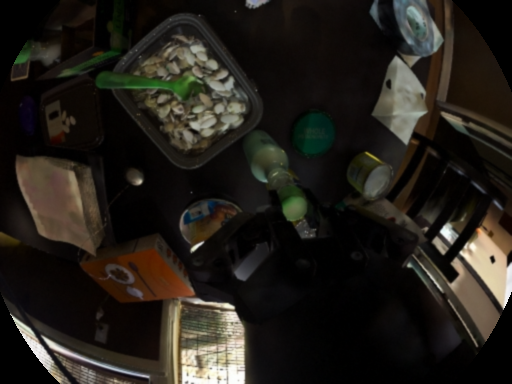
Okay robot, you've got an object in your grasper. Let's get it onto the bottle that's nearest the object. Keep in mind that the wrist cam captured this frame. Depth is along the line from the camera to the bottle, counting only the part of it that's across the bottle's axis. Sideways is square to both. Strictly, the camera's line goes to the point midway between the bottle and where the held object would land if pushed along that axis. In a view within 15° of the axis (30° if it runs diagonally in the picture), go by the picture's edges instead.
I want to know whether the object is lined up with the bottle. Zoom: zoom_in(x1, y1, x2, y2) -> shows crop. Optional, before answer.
zoom_in(250, 150, 350, 250)
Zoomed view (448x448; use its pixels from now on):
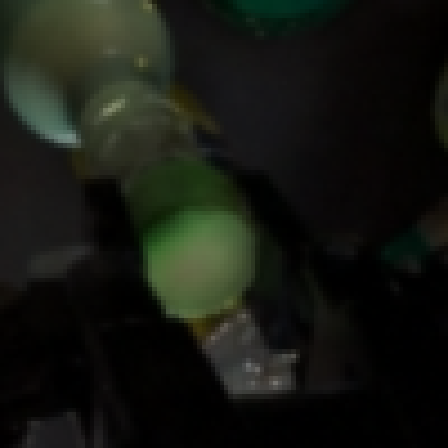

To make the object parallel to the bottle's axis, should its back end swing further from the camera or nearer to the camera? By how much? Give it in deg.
Further, 9.2°

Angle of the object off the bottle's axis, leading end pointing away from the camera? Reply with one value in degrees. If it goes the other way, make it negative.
+9.2

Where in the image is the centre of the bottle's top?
x=166, y=193

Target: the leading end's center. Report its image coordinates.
x=177, y=217

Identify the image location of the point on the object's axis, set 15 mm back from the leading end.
x=193, y=254

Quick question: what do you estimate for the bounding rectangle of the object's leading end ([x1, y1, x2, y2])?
[115, 159, 237, 271]

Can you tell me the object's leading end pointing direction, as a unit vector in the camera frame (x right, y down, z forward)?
[-0.04, -0.43, 0.90]

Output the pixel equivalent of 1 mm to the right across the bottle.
4.8

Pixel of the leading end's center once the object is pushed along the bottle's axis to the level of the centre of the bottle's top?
x=164, y=194
